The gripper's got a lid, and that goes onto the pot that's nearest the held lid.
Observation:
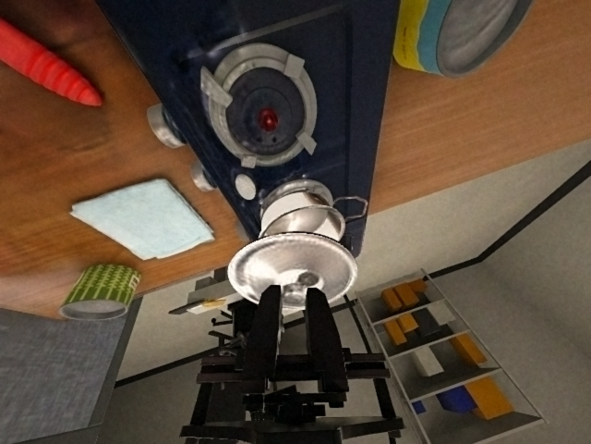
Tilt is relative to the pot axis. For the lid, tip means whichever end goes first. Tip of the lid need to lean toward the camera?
Yes

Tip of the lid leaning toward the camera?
No

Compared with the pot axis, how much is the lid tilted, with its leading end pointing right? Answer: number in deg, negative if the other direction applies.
12

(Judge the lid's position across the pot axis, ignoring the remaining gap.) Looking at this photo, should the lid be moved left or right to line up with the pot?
It should be moved right.

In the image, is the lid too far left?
Yes

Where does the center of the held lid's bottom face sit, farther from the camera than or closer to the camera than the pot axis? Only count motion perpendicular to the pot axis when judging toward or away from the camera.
Closer

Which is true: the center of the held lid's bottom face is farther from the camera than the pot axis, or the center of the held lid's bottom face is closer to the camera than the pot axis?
Closer
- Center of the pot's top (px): [302, 240]
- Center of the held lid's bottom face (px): [293, 278]
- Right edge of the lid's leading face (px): [358, 268]
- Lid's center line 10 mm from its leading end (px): [293, 290]
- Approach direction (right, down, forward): [-0.25, -0.71, 0.66]
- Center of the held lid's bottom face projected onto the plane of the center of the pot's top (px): [281, 232]
